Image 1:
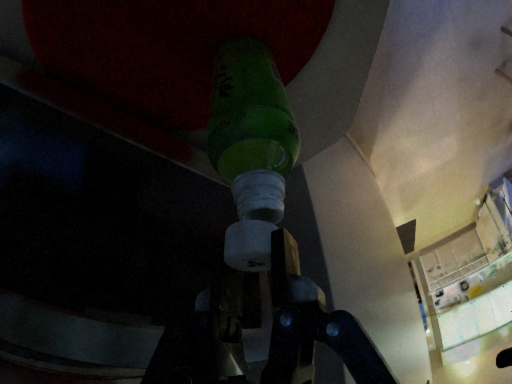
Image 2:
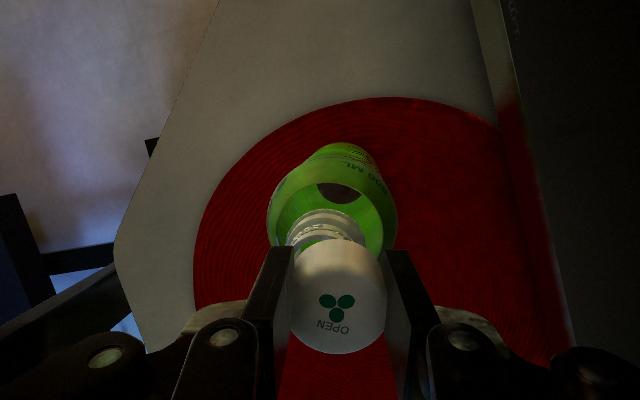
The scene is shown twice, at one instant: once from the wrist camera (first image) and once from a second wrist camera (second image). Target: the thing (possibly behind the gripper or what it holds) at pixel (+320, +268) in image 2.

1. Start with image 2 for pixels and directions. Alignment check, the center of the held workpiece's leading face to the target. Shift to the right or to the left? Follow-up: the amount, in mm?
5.8 mm left

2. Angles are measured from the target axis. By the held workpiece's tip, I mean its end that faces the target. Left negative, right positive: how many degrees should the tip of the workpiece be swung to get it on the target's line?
4°

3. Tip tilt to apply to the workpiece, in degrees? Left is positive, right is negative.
-4°

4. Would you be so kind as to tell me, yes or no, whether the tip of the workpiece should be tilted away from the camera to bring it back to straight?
Yes
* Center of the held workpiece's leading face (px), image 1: [253, 233]
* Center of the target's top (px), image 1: [261, 218]
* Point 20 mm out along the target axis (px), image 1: [265, 252]
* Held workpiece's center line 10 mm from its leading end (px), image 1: [253, 249]
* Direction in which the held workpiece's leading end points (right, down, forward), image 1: [0.01, -0.78, 0.62]
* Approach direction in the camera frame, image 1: [-0.09, -0.82, 0.57]
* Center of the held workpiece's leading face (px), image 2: [336, 280]
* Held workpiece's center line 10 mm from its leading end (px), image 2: [336, 297]
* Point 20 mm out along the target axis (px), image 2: [314, 296]
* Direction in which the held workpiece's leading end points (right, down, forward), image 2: [0.04, -0.30, 0.95]
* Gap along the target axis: 7.5 mm
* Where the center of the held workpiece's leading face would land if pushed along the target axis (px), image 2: [337, 270]
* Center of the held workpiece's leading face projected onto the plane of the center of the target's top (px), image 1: [252, 220]

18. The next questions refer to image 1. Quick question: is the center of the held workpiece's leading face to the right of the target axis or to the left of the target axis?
Left

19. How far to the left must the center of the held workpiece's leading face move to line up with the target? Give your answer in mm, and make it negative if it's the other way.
-5.4
